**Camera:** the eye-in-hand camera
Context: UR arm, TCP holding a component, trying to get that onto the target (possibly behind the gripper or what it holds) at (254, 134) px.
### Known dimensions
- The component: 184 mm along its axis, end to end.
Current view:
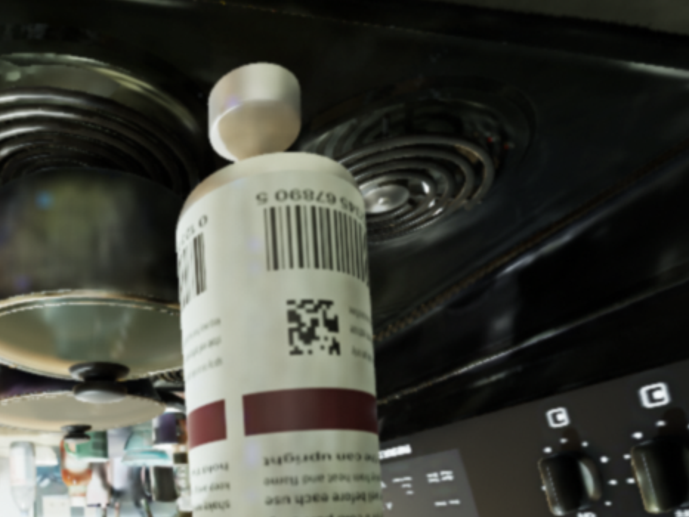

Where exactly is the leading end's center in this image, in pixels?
(266, 209)

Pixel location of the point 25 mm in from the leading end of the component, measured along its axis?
(271, 295)

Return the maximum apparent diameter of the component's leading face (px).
181

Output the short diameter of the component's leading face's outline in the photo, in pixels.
100

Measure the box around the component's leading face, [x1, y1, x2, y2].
[180, 148, 357, 254]

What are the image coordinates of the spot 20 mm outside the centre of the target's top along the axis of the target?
(257, 204)

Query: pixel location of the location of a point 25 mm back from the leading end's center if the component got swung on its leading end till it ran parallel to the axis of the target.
(269, 296)

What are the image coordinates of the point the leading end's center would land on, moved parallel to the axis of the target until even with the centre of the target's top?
(264, 137)

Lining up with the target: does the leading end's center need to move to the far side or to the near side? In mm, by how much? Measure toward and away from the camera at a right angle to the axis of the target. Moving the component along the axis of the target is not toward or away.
2 mm to the near side

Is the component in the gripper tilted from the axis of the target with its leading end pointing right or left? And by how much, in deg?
1° left

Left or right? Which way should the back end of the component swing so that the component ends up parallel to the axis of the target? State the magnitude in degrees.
1° left

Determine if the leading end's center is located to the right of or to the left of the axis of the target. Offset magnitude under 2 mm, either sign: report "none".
right

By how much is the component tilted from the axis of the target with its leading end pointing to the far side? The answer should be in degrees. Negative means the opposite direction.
0
